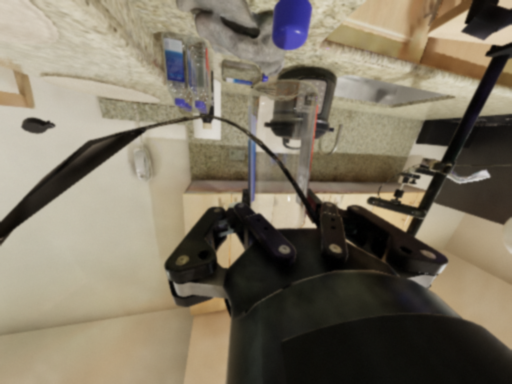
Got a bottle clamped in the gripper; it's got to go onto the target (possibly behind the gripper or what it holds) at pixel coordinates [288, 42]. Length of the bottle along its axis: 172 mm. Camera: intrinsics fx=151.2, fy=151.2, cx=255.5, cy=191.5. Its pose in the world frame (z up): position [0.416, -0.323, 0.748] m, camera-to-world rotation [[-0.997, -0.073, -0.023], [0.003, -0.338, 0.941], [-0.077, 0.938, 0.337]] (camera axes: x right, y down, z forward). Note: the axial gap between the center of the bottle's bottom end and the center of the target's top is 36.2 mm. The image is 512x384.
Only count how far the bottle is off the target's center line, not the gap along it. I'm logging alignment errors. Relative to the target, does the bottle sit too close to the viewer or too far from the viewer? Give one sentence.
It sits too close to the viewer.
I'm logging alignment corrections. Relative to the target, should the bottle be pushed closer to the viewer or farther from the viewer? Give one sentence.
It should be pushed farther from the viewer.
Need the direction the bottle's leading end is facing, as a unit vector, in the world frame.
[0.06, 0.06, -1.00]
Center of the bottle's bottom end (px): [282, 89]
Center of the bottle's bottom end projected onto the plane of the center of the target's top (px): [287, 39]
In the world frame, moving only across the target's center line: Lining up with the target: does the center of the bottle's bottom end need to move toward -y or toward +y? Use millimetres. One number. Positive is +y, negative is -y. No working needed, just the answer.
+4
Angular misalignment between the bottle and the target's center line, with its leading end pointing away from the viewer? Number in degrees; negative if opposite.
+3
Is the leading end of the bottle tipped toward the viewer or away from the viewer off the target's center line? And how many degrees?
3° away
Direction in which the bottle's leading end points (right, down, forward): [0.01, -0.96, -0.28]
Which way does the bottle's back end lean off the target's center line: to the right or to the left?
Right
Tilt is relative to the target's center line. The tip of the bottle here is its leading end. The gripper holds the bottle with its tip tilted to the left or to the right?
The tip is tilted to the left.
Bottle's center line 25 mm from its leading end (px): [280, 119]
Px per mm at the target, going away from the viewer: 0.7
